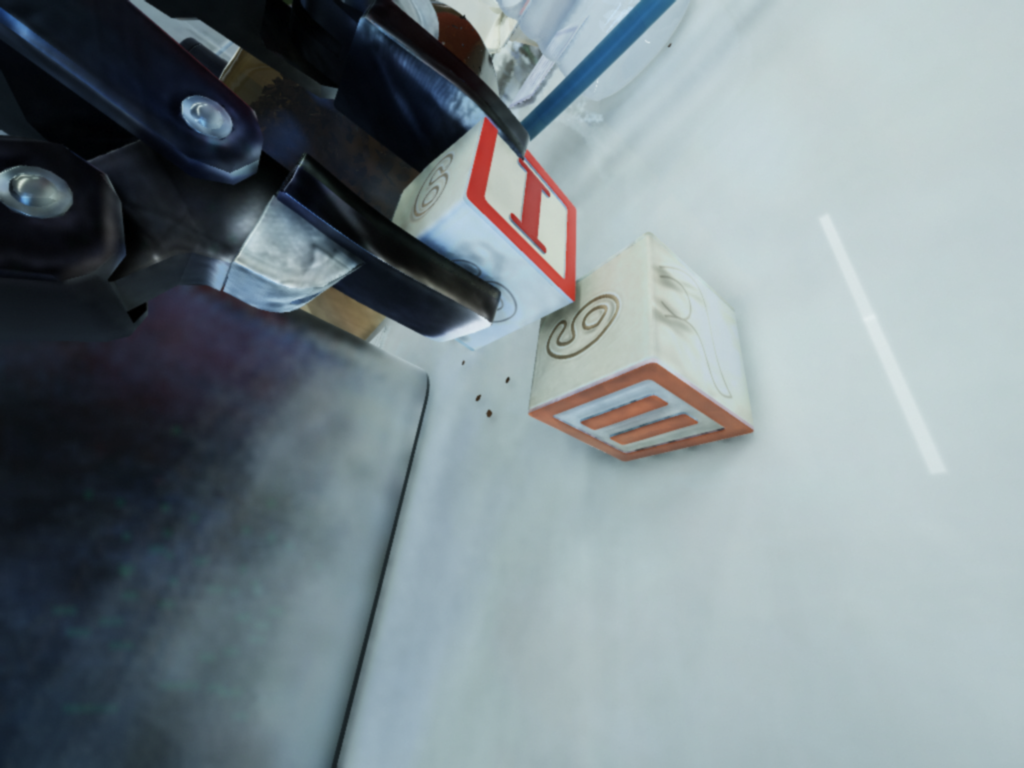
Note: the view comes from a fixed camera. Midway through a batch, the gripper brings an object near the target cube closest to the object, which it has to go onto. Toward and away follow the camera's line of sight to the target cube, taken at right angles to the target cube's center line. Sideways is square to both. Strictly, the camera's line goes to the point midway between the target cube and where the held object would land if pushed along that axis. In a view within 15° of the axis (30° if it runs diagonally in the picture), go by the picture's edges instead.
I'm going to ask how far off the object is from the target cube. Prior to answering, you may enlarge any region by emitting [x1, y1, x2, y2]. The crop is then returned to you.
[350, 110, 700, 460]
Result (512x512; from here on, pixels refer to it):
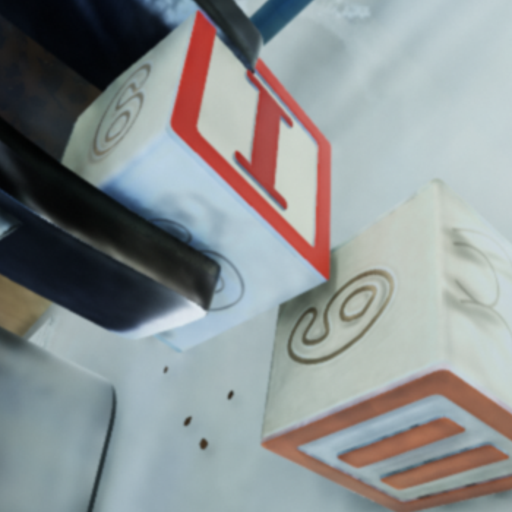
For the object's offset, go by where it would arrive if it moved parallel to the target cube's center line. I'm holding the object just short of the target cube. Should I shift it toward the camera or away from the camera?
I should shift it toward the camera.
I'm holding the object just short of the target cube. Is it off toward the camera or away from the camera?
It's off away from the camera.
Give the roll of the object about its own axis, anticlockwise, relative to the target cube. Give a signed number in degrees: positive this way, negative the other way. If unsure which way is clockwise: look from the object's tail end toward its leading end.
2
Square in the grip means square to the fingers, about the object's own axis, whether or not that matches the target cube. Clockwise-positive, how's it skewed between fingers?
-13°
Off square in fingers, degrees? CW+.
-13°
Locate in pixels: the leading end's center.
(255, 252)
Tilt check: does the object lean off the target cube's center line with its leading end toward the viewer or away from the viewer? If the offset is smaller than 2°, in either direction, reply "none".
Away
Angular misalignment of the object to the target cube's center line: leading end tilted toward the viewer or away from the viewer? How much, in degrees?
Away, 7°
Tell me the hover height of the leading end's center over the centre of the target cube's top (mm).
6 mm
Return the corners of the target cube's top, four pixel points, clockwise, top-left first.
(279, 283), (438, 173), (446, 368), (256, 446)
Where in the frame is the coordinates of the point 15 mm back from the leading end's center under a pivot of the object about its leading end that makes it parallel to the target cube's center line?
(180, 199)
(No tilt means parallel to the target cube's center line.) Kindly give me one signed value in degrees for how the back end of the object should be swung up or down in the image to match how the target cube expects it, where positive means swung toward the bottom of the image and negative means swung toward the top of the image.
+5°
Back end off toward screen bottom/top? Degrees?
Toward screen top, 5°
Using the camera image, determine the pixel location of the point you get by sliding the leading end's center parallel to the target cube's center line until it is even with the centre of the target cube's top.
(280, 269)
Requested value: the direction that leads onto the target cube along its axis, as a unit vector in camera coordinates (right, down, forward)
[0.77, 0.41, 0.48]
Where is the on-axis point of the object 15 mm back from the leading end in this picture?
(188, 193)
